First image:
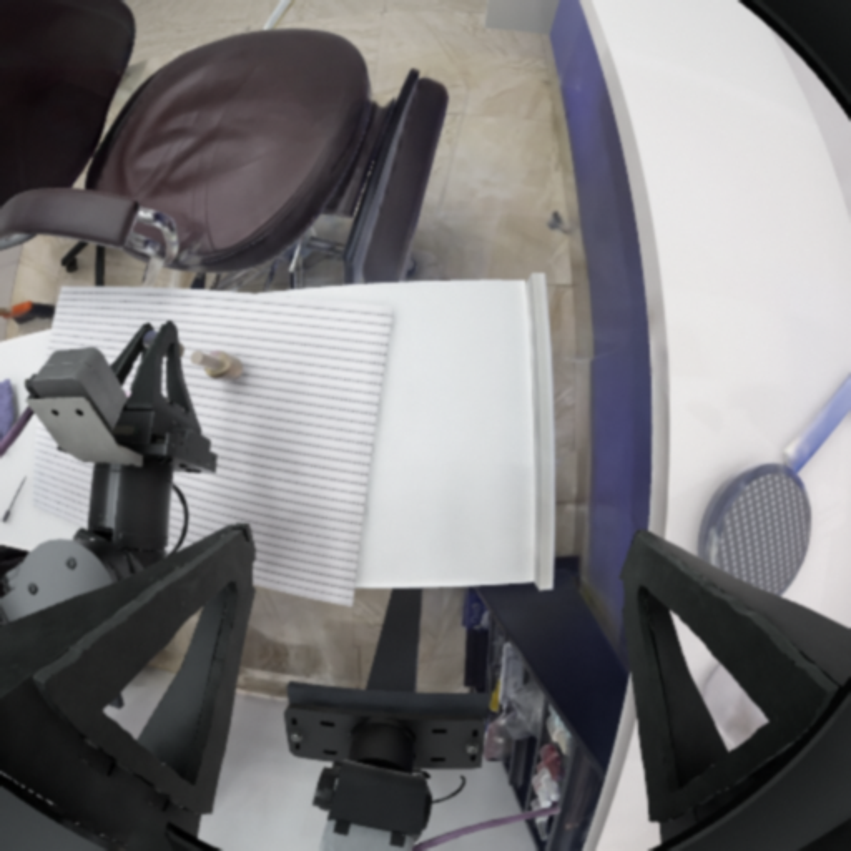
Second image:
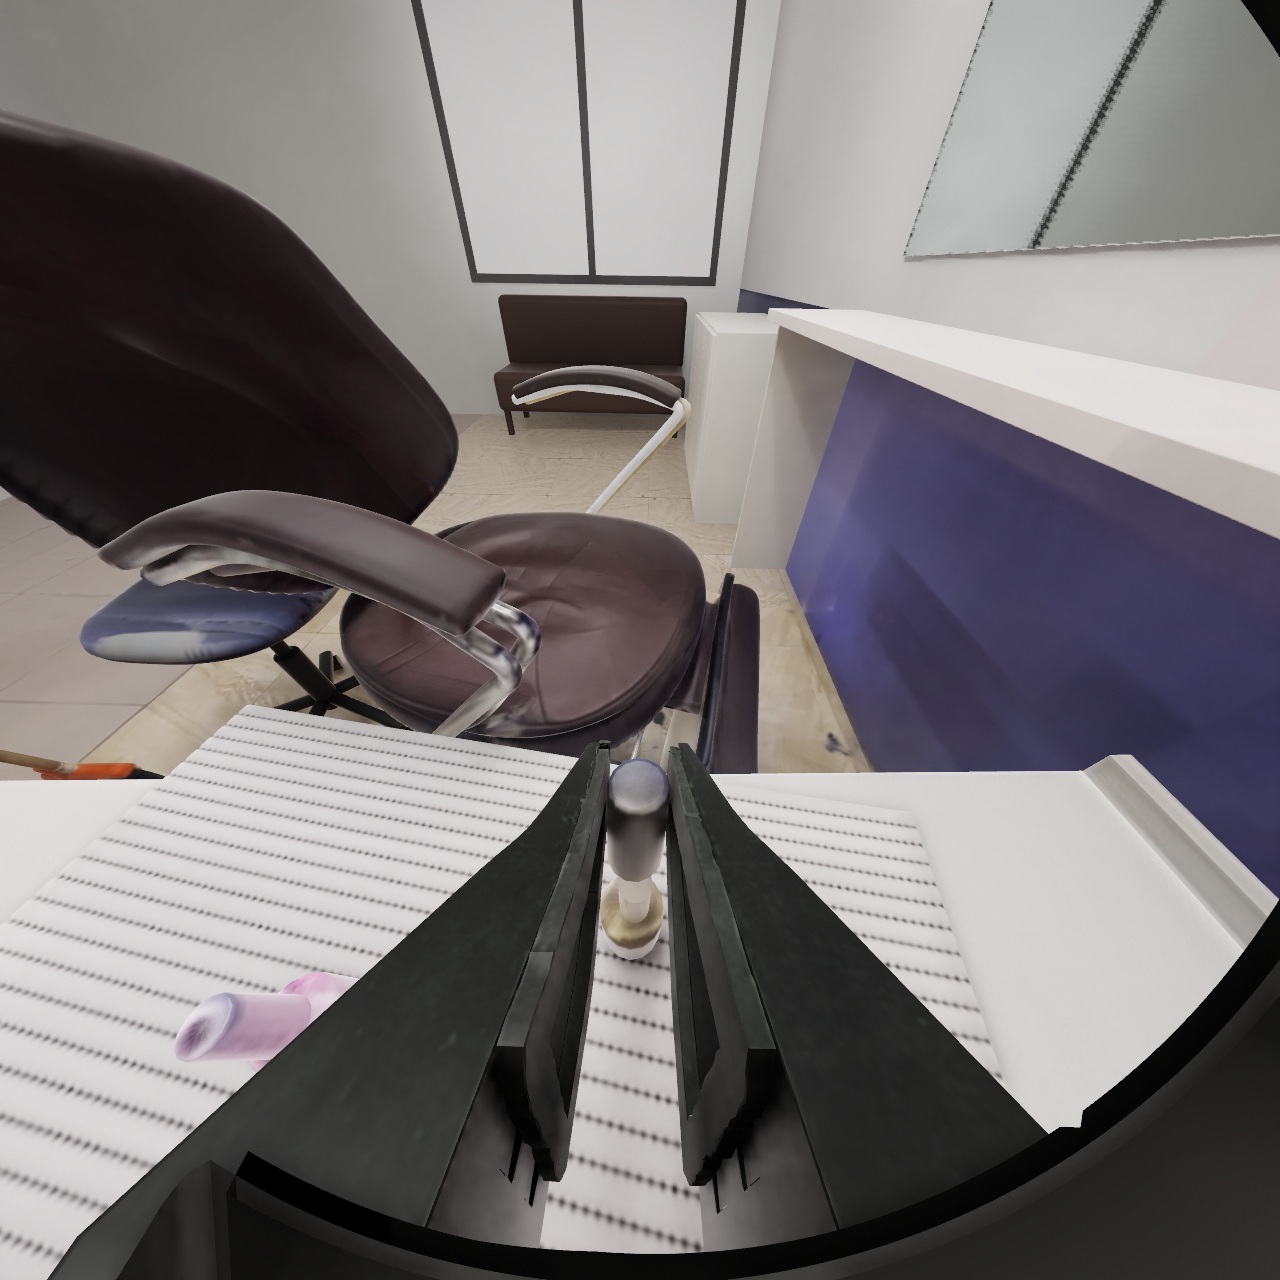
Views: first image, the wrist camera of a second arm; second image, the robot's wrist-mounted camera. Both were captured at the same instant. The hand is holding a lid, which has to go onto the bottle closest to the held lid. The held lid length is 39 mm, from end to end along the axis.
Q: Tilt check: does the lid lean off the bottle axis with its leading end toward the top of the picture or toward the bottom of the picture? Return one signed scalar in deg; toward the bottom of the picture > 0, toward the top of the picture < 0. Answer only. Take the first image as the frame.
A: 3.8
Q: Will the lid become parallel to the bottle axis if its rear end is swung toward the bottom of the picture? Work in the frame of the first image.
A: yes
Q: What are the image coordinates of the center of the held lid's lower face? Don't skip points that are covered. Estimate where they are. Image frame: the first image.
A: (176, 351)
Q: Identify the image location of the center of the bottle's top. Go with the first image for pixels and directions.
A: (196, 357)
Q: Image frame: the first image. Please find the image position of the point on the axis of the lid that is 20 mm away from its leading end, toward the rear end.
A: (163, 345)
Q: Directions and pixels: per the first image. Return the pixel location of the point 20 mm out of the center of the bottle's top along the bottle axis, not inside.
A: (184, 353)
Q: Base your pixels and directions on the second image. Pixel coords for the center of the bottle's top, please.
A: (635, 882)
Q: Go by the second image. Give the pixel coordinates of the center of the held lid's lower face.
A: (634, 852)
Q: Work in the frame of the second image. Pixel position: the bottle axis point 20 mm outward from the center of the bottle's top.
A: (635, 864)
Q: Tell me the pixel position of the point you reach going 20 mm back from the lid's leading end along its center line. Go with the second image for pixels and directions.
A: (636, 821)
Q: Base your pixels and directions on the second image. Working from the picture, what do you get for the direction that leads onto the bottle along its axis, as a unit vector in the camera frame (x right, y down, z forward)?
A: [-0.01, 0.72, 0.70]
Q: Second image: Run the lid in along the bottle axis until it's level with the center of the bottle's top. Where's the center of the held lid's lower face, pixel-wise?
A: (634, 883)
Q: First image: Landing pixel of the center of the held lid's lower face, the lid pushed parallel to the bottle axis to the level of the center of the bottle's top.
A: (196, 357)
